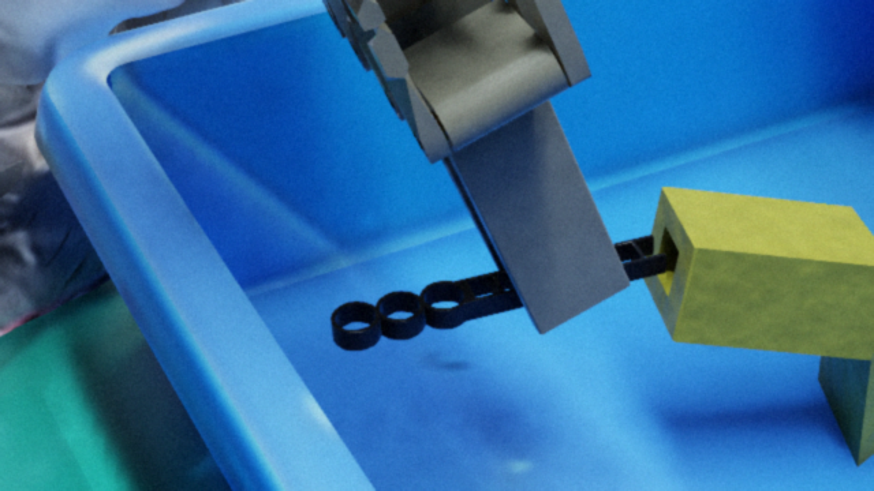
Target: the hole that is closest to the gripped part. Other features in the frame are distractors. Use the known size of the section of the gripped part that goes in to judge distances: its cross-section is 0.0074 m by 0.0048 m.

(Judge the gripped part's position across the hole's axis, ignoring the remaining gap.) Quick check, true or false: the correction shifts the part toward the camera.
False

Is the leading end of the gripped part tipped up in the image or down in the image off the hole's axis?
up

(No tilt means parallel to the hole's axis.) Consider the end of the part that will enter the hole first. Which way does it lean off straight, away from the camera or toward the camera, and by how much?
Away from the camera, 3°

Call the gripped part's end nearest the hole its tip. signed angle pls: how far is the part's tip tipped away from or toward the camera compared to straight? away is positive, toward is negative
+3°

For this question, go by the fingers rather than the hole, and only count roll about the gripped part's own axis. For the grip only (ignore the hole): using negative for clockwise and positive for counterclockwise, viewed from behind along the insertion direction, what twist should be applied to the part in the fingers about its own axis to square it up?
9°

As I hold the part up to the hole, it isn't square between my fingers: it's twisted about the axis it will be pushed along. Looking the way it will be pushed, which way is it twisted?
Clockwise

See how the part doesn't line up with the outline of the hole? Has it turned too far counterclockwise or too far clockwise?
clockwise

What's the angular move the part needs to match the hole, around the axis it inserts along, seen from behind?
11 degrees counterclockwise
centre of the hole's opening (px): (666, 261)
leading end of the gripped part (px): (658, 253)
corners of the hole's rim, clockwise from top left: (665, 225), (679, 252), (668, 297), (654, 269)
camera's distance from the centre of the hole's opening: 38.5 cm
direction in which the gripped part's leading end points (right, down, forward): [0.95, -0.22, 0.20]
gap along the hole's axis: 3 mm
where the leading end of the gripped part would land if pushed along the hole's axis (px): (671, 254)
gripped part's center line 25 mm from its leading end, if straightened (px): (539, 241)
